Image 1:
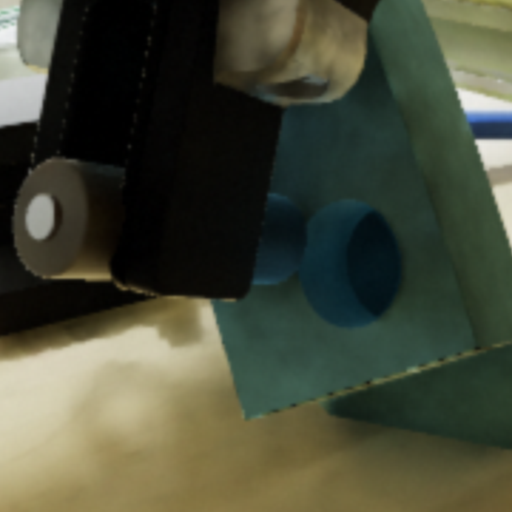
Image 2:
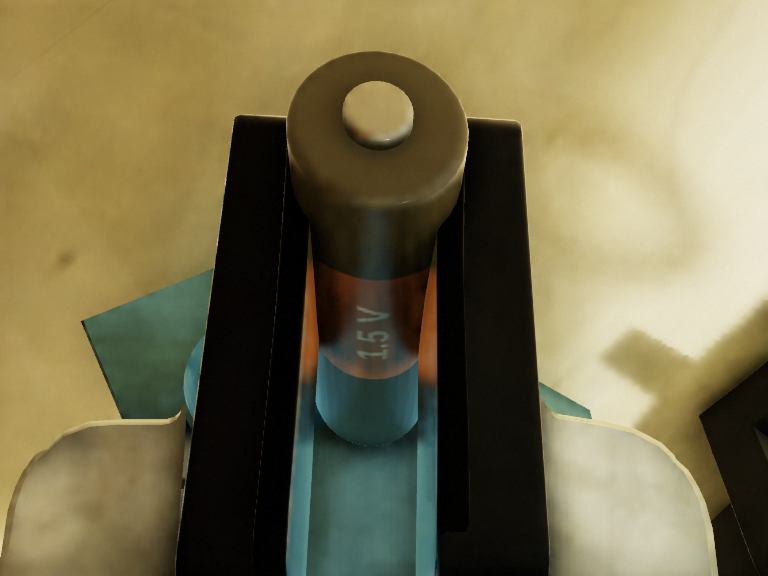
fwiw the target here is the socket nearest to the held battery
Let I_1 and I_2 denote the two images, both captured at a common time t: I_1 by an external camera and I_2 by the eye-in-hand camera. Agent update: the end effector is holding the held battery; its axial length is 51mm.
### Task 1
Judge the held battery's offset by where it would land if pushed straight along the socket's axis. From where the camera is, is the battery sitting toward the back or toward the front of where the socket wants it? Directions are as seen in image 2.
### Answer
front
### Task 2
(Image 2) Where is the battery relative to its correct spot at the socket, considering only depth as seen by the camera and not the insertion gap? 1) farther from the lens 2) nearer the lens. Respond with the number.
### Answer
2
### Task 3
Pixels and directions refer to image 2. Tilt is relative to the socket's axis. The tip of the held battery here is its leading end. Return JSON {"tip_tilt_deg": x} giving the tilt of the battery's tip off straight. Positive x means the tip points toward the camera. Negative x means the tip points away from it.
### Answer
{"tip_tilt_deg": -5.6}
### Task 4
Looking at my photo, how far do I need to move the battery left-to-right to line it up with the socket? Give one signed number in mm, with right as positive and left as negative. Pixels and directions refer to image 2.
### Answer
-13 mm
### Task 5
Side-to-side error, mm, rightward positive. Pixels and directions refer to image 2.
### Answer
13 mm
